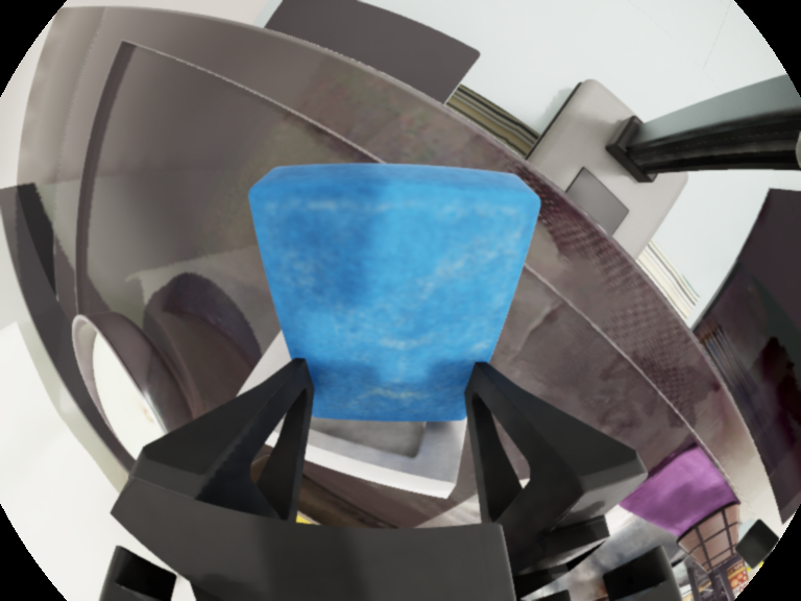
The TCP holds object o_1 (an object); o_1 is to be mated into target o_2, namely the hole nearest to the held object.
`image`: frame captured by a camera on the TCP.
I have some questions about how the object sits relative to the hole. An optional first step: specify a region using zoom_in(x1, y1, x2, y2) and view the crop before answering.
zoom_in(190, 100, 630, 540)
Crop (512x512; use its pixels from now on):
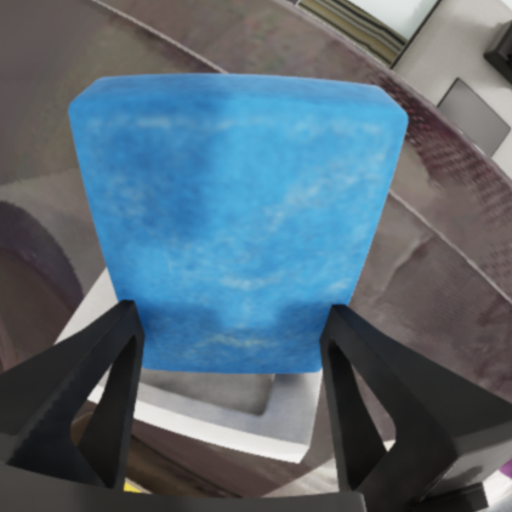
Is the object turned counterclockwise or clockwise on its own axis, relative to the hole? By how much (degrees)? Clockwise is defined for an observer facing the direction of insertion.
counterclockwise, 15°
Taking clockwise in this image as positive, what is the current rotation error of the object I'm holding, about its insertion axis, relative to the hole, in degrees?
-15°
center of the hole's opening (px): [182, 367]
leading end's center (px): [231, 353]
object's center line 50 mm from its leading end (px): [233, 271]
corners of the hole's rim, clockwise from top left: [117, 321], [277, 364], [263, 417], [92, 365]
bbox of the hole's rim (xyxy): [92, 321, 277, 417]
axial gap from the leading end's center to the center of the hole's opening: 7.5 mm
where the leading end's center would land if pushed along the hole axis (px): [231, 362]
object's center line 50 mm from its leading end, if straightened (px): [230, 271]
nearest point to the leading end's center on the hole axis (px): [179, 359]
